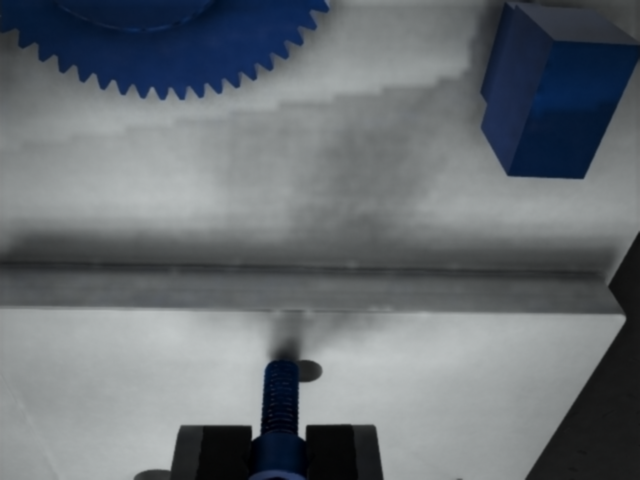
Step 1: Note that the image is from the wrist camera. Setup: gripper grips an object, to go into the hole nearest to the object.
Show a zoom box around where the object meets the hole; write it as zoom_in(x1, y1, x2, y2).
zoom_in(150, 240, 390, 480)
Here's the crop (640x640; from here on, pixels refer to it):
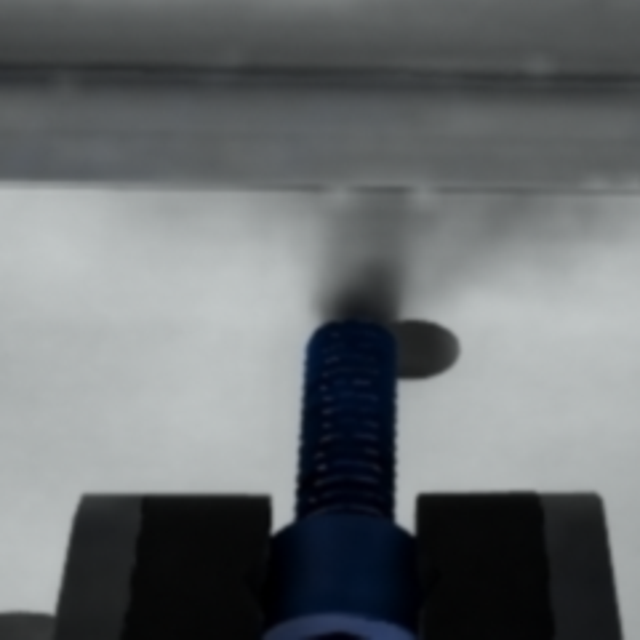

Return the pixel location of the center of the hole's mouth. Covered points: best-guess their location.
(411, 351)

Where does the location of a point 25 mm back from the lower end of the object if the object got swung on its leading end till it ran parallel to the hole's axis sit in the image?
(343, 613)

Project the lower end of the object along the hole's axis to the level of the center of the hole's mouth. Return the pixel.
(352, 321)

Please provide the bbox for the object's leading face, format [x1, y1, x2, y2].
[305, 314, 397, 371]

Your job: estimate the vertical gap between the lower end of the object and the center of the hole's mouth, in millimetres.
2.4 mm

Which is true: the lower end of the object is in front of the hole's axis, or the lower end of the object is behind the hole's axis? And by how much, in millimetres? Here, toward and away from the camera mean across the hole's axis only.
in front, 4.5 mm

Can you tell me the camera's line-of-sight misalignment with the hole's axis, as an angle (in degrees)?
53.9 deg

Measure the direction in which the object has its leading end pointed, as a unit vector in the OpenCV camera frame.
[-0.02, -0.63, 0.77]

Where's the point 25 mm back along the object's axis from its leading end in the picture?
(341, 611)

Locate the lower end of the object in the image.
(351, 343)

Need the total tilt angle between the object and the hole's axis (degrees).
0.8 deg
